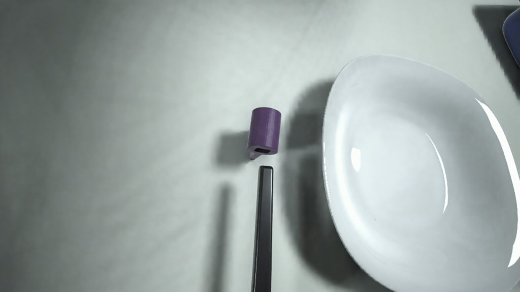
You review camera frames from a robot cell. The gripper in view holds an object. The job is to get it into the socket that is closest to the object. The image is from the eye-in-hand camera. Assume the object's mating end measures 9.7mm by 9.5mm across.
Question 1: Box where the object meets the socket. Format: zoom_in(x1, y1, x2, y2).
zoom_in(200, 120, 310, 230)
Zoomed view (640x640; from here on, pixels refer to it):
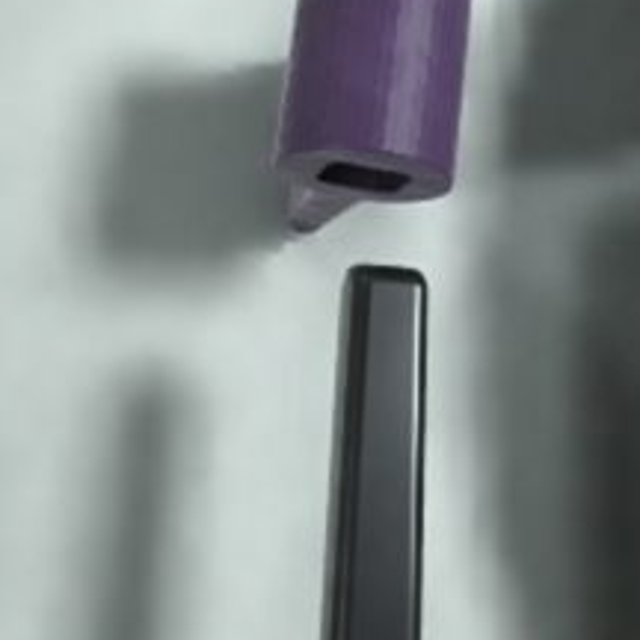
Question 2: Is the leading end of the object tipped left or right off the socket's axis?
Left
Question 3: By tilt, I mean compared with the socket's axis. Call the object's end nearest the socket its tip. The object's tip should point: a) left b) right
b
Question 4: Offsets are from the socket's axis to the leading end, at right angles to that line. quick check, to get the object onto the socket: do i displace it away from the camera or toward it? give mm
away from the camera, 3.1 mm
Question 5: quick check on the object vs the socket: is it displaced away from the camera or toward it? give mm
toward the camera, 3.1 mm
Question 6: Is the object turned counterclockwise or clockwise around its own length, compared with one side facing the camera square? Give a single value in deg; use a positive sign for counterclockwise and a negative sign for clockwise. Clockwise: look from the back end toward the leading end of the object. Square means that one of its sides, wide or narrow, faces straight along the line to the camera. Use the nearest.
-13.3
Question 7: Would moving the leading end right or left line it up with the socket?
Left
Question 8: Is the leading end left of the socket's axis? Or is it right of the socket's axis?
Right
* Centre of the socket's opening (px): [362, 178]
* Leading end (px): [385, 266]
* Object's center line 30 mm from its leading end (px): [372, 531]
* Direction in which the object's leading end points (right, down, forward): [0.05, -0.96, 0.27]
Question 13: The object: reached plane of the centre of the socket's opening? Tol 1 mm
No
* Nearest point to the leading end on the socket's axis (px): [352, 267]
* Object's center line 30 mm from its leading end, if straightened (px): [355, 529]
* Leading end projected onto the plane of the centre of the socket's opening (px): [395, 175]
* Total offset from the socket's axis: 5.0 mm
